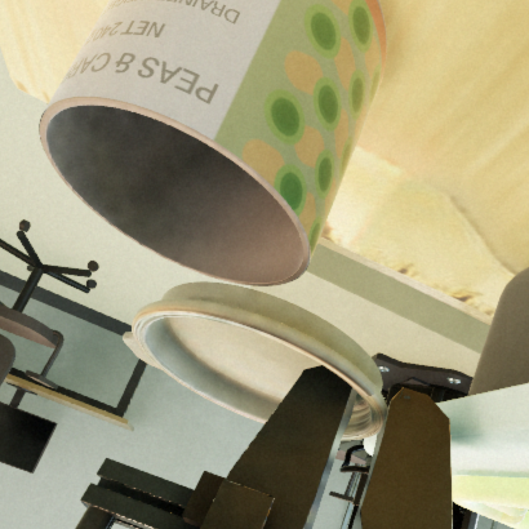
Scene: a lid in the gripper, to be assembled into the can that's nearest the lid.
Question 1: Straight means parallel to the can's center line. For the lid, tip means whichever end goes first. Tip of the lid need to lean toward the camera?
Yes

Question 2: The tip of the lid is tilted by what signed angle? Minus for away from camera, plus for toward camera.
-7°

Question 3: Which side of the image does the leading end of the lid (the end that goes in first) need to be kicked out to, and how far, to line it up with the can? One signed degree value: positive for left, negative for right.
2°

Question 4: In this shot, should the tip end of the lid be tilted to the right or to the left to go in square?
It should be tilted to the left.

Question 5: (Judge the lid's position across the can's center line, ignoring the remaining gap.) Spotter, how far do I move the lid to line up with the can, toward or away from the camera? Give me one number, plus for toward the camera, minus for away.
+11.2 mm

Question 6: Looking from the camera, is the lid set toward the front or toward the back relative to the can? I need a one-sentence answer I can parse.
It is set toward the back.

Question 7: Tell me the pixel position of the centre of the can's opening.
[180, 213]

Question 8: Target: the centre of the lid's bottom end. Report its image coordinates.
[270, 353]

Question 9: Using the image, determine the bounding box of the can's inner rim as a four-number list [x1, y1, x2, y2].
[46, 106, 301, 283]

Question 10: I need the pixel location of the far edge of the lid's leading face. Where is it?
[245, 381]

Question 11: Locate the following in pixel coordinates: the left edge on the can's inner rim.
[48, 150]

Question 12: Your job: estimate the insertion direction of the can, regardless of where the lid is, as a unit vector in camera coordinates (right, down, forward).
[0.34, -0.91, 0.24]

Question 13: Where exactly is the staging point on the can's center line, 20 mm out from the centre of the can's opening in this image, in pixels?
[143, 290]

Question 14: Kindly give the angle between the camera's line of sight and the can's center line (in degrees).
65 degrees

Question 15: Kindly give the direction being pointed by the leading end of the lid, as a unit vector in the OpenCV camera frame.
[0.33, -0.87, 0.35]

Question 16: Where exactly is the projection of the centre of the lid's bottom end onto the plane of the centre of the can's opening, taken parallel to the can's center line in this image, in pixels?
[295, 289]

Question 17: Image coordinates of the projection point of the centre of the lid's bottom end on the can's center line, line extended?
[146, 283]

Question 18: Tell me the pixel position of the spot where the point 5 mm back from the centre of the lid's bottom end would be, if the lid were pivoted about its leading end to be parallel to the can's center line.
[263, 371]
